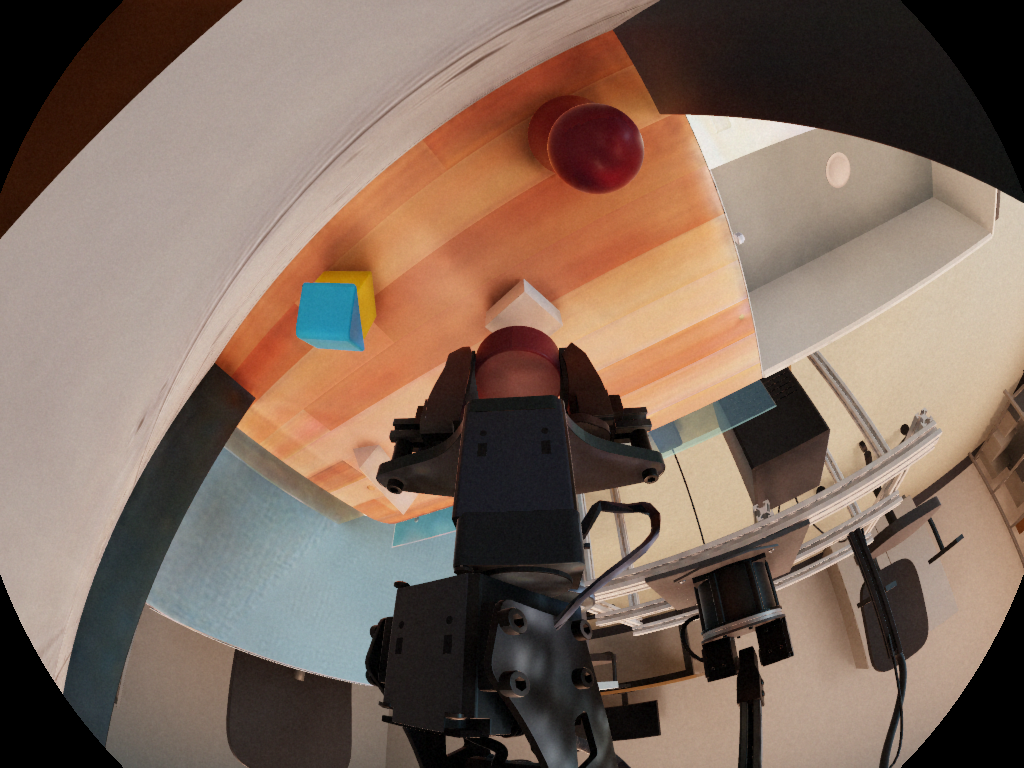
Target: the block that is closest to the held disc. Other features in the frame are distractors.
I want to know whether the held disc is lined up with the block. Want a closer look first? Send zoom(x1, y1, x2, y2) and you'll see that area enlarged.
zoom(450, 260, 610, 420)
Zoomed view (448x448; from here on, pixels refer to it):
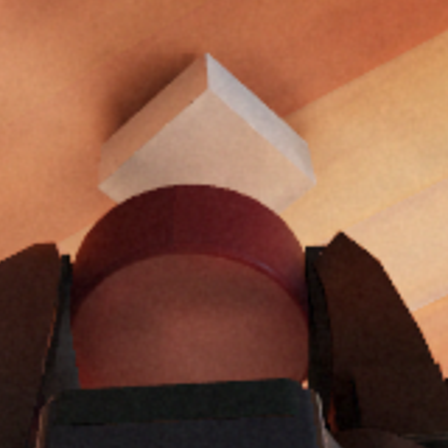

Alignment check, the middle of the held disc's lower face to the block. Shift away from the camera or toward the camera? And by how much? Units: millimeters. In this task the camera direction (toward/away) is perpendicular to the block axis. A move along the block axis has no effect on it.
3 mm toward

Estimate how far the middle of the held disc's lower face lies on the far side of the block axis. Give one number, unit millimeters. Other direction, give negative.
3

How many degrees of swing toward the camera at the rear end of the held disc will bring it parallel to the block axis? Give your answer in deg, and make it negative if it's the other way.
-2

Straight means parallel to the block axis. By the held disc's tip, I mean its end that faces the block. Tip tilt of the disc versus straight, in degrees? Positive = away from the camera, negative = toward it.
+2°
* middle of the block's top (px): (207,185)
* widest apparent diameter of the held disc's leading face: 238 px
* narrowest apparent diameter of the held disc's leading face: 192 px
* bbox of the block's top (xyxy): [94, 86, 318, 274]
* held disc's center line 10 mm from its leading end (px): (190,320)
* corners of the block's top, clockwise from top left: (94,187), (208,86), (318,184), (205,274)
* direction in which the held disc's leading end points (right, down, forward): [0.00, -0.64, 0.77]
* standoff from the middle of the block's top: 26 mm
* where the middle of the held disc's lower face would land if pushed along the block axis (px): (187,198)
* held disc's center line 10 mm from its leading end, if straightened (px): (191,322)
